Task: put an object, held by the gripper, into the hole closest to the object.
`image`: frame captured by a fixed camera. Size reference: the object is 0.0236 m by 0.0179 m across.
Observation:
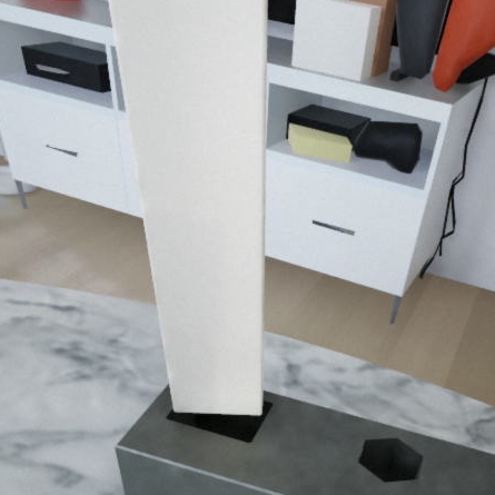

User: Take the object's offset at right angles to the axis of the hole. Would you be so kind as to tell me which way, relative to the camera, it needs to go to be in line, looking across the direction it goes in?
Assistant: Toward the camera
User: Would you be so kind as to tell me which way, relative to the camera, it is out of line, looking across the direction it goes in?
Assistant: Away from the camera
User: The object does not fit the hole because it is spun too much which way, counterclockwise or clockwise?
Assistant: counterclockwise
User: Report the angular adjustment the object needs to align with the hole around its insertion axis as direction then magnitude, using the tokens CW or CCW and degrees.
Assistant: CW 18.5
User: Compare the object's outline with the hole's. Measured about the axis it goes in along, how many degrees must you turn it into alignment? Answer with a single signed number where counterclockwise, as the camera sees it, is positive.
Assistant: -18.5 degrees
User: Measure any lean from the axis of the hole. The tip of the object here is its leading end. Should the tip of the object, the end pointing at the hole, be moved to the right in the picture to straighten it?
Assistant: No
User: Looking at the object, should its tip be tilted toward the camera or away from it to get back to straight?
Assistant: toward
